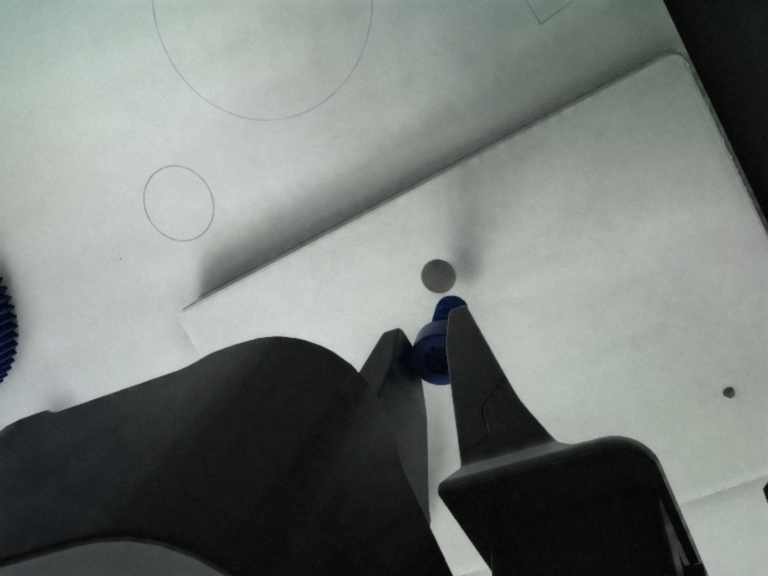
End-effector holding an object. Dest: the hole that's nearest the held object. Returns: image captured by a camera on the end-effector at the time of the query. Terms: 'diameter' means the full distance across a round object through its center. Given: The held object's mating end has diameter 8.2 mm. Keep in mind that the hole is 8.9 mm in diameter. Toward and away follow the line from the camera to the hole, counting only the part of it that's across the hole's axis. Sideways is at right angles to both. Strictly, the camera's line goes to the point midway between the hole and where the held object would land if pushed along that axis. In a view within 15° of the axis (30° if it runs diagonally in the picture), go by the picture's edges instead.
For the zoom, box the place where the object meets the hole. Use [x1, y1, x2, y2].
[400, 240, 540, 380]
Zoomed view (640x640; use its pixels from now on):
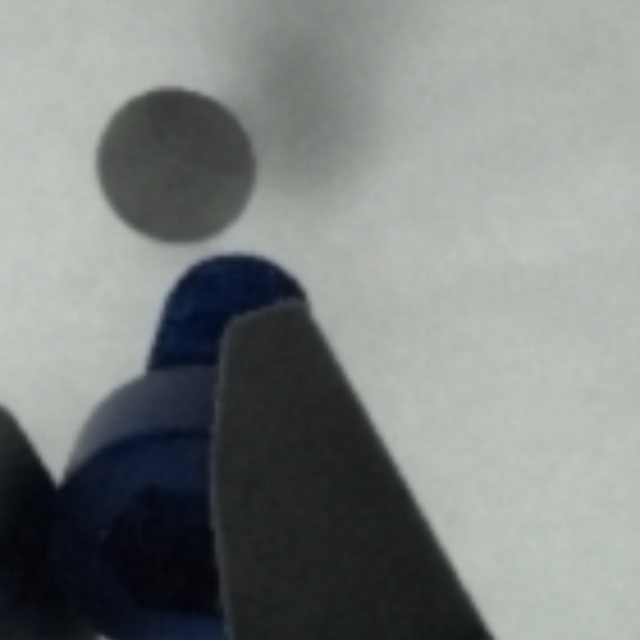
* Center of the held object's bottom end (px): (238, 319)
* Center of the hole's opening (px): (176, 166)
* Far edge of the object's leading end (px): (202, 377)
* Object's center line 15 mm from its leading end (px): (206, 432)
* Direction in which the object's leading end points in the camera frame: [0.18, -0.36, 0.91]
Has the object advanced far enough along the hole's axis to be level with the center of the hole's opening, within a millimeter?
No
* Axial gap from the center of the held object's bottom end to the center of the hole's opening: 8.3 mm
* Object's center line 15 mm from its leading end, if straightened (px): (189, 410)
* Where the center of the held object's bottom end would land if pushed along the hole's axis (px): (263, 273)
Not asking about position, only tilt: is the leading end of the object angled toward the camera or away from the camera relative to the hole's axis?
Toward
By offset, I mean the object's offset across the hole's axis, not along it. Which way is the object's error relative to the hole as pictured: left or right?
Right
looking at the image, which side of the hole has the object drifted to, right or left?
right
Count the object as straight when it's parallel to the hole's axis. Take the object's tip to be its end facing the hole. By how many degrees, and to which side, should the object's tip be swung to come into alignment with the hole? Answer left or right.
5 degrees, right
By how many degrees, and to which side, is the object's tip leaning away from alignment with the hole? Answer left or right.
5 degrees, left
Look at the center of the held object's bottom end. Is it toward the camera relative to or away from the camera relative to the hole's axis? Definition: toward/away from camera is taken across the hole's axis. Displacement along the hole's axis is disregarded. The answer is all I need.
Away
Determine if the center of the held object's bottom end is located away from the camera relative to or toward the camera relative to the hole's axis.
Away
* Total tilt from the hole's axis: 6°
